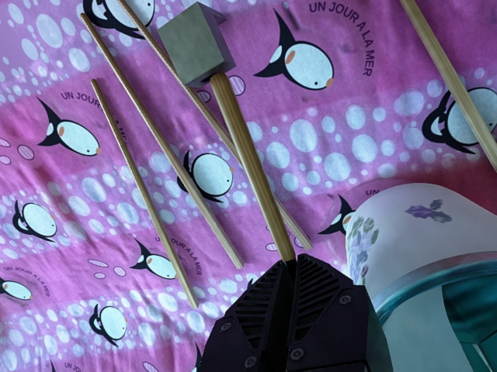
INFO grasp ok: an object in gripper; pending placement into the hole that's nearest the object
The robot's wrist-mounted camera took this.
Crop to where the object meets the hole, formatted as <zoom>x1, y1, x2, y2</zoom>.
<zoom>180, 30, 280, 130</zoom>
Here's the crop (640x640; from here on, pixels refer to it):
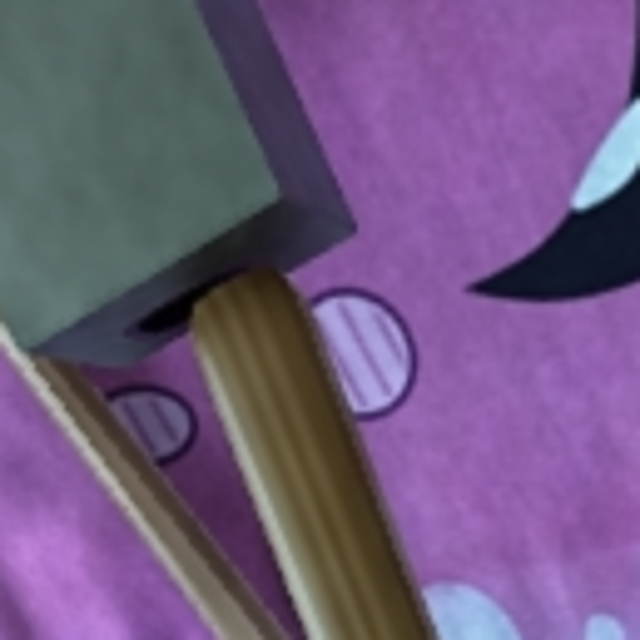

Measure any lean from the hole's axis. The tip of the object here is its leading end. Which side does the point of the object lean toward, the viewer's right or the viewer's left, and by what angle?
The viewer's right, 3°

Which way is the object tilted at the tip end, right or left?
Right

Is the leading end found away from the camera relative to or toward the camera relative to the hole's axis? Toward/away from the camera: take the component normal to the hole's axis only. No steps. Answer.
toward

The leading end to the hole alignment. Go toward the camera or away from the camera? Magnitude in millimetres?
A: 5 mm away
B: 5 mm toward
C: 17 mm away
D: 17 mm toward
A

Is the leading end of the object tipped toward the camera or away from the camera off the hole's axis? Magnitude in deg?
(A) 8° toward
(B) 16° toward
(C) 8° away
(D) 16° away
C

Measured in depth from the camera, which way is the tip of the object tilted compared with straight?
Away from the camera

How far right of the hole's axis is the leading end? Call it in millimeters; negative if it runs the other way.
3

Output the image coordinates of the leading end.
[236, 287]

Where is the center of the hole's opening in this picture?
[198, 300]

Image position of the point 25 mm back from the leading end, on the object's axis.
[345, 561]

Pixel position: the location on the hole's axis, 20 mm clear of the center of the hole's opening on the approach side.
[296, 513]

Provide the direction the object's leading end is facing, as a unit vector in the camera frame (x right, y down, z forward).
[-0.37, -0.93, 0.00]

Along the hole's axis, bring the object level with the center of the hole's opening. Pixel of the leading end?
[228, 268]

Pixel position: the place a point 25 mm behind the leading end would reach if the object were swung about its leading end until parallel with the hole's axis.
[361, 561]
